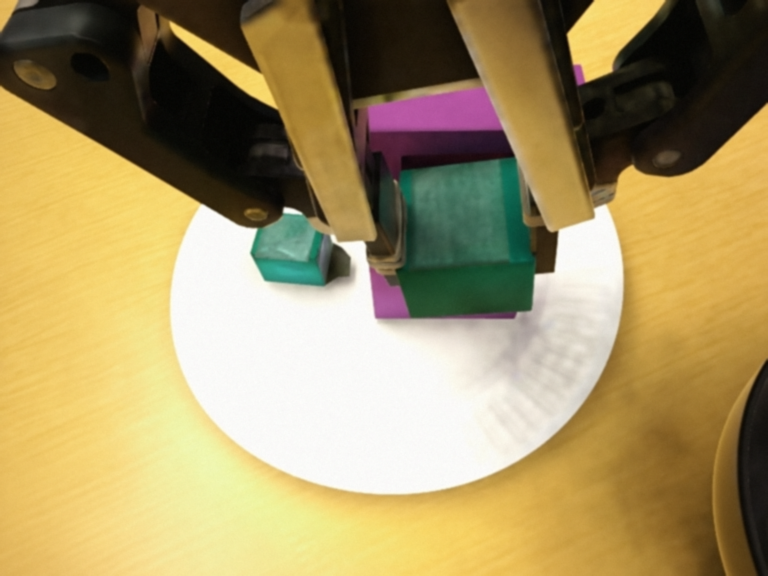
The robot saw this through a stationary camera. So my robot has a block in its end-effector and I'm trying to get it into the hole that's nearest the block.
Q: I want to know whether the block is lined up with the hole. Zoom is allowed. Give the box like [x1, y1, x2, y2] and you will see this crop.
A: [360, 120, 590, 350]
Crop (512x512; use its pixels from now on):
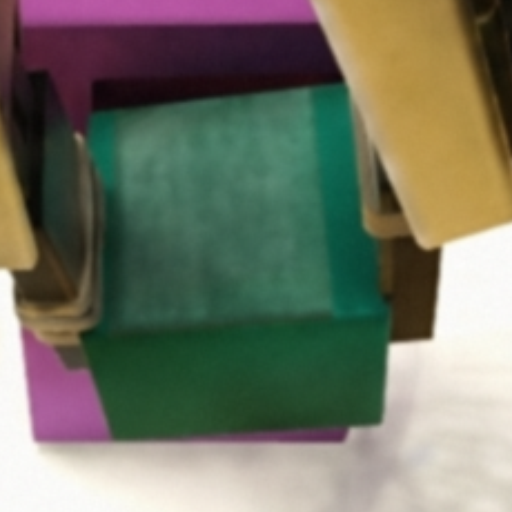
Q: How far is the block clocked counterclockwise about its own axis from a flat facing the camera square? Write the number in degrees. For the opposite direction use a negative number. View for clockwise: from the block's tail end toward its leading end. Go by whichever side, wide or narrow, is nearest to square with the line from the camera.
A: 3
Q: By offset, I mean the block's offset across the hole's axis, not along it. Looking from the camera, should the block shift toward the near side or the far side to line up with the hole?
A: Far side
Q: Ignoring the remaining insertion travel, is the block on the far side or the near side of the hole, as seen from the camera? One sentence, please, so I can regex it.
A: It is on the near side.
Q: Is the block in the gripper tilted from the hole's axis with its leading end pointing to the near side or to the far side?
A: far side
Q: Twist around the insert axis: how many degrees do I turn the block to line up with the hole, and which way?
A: 10°, clockwise
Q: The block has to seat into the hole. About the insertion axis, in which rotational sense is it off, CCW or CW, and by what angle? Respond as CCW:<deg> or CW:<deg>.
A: CCW:10
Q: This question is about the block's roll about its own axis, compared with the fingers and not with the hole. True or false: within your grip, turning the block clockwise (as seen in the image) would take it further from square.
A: True
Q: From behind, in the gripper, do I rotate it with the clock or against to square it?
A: against
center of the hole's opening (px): [230, 148]
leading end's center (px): [229, 158]
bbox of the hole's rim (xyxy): [89, 71, 395, 213]
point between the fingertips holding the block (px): [239, 293]
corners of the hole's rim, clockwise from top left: [89, 75], [395, 71], [352, 211], [91, 213]
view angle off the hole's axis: 51°
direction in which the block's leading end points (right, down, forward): [0.05, -0.84, 0.54]
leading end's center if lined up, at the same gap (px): [231, 166]
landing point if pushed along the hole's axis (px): [227, 141]
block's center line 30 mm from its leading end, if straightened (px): [241, 334]
